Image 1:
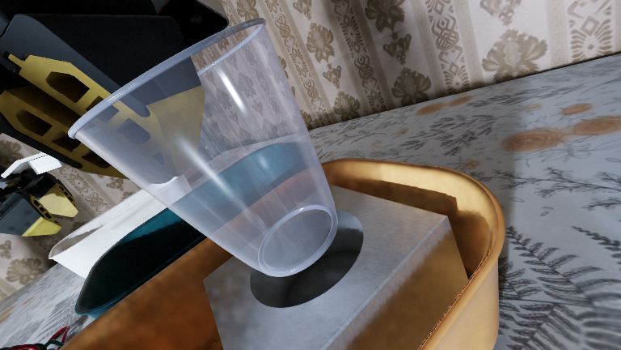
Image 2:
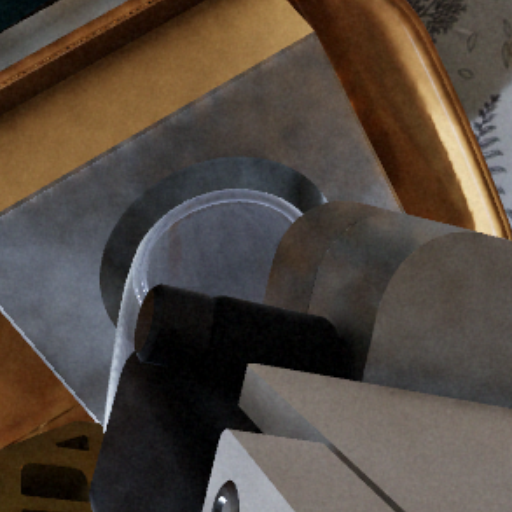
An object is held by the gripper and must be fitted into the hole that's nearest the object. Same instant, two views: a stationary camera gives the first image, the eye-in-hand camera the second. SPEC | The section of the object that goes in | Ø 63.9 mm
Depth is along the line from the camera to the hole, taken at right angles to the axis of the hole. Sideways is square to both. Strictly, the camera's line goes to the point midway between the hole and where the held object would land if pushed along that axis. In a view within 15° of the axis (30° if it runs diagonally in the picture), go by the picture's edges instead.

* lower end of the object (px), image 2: (225, 264)
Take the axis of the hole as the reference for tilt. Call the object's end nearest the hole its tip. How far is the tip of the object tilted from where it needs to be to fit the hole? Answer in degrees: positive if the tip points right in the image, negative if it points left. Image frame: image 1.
+4°
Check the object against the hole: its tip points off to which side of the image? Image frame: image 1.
Right
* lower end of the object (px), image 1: (297, 238)
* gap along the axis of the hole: 5.8 mm
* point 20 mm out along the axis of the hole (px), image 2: (240, 312)
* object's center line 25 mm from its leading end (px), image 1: (273, 205)
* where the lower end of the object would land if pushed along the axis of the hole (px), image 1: (302, 245)
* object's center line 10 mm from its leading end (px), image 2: (231, 289)
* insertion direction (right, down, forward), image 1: [0.44, 0.82, 0.37]
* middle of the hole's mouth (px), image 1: (304, 250)
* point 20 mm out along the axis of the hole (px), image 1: (286, 222)
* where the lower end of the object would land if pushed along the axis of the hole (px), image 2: (220, 251)
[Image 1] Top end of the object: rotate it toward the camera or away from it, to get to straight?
Away
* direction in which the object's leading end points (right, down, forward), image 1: [0.48, 0.77, 0.42]
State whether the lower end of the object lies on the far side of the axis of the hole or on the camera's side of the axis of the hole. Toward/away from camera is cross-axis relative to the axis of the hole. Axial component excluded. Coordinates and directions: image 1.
far side
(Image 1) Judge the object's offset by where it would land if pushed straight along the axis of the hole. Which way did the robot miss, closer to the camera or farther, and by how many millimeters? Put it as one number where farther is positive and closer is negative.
+4.6 mm
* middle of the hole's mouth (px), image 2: (223, 264)
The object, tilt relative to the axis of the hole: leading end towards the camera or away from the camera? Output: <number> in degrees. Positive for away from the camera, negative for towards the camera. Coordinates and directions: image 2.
-3
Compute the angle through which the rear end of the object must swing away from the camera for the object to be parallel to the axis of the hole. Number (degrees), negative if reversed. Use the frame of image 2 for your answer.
-3
